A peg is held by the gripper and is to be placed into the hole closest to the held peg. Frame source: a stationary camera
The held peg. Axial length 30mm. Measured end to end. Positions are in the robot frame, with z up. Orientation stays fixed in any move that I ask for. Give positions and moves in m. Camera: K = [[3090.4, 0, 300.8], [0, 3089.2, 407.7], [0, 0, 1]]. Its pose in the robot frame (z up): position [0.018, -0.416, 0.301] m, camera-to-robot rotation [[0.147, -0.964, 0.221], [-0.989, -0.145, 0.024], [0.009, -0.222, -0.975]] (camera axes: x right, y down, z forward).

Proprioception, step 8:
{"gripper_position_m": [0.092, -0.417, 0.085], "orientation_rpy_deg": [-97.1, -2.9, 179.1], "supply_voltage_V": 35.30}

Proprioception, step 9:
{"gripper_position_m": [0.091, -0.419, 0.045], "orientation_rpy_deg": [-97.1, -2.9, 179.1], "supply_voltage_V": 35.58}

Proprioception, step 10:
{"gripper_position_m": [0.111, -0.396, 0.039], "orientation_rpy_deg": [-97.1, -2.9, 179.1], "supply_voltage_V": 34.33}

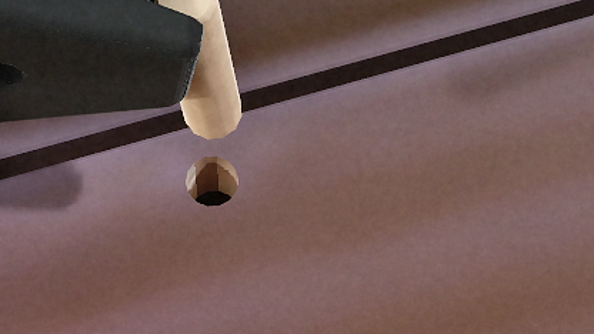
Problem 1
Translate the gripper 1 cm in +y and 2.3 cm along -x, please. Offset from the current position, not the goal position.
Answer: [-0.023, 0.010, 0.000]
